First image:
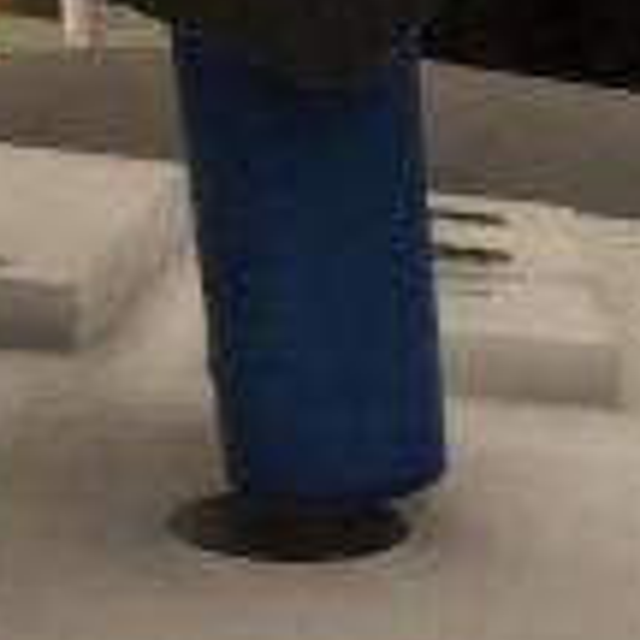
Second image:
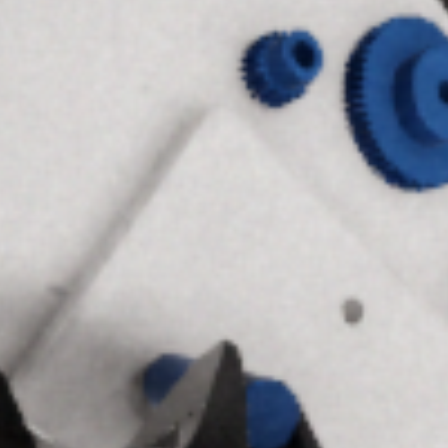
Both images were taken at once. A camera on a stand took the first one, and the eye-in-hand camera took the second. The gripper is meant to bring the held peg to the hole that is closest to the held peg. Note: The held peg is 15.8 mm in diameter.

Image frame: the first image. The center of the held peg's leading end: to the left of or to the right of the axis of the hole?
right

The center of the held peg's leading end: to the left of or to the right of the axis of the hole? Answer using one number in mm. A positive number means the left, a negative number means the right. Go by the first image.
-3.4

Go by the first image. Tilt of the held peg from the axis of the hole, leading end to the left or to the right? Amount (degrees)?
6 degrees right

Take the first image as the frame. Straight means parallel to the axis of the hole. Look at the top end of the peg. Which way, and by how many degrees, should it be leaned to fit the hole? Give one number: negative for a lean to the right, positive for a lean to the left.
-6°

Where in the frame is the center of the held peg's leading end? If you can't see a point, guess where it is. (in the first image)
(339, 475)

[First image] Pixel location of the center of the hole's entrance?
(290, 523)

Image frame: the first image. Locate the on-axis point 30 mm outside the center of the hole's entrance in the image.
(295, 109)

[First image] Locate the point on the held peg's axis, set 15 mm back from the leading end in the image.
(319, 276)

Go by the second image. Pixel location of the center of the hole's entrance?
(159, 393)

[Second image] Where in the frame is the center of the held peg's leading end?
(169, 382)

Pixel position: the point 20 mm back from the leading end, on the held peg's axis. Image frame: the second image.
(203, 394)

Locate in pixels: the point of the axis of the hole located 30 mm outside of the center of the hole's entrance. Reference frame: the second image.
(215, 400)

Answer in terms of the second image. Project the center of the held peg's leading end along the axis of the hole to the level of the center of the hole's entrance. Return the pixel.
(163, 381)

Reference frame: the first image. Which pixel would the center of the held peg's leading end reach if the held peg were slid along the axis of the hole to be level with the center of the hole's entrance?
(338, 522)

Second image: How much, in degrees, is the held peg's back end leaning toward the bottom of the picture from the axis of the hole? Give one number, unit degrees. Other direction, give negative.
6

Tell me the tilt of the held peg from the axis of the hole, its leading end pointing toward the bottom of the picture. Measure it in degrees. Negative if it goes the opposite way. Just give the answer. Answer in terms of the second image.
-6
